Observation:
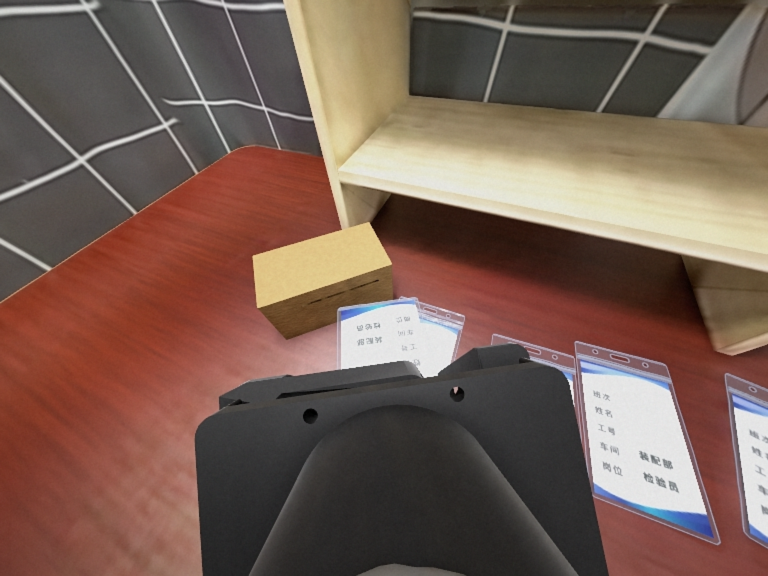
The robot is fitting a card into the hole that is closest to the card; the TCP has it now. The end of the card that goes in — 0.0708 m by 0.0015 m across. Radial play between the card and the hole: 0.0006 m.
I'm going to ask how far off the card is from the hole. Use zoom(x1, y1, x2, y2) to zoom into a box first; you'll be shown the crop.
zoom(250, 240, 460, 450)
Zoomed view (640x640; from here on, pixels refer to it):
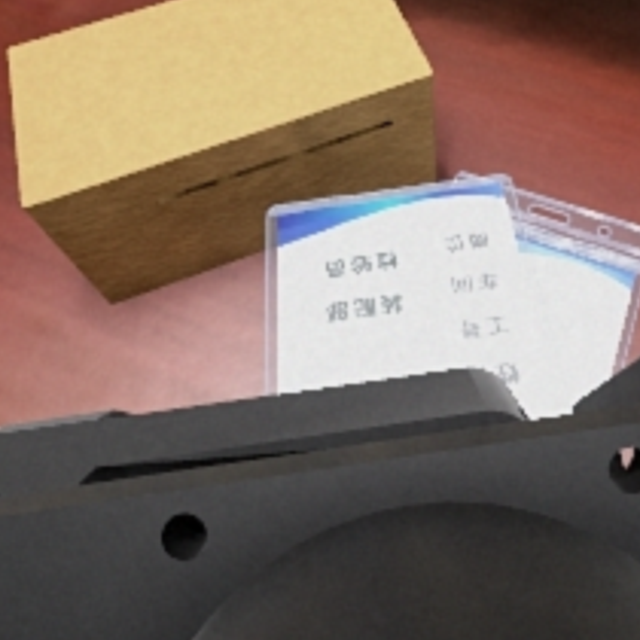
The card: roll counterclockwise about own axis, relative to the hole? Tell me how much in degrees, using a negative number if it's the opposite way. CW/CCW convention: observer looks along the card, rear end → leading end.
0
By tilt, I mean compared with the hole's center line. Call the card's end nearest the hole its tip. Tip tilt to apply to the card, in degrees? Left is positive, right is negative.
+14°
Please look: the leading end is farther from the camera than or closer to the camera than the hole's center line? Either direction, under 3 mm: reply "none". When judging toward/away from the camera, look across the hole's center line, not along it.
farther
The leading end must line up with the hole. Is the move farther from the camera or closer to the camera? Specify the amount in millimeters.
closer, 5 mm
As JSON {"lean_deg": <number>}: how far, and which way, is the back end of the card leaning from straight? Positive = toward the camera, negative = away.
{"lean_deg": 6}
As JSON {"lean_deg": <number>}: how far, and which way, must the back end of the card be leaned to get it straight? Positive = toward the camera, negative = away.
{"lean_deg": -6}
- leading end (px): [388, 189]
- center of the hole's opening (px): [278, 160]
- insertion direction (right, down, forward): [-0.36, -0.75, 0.56]
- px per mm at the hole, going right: 3.4
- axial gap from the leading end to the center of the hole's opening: 21 mm
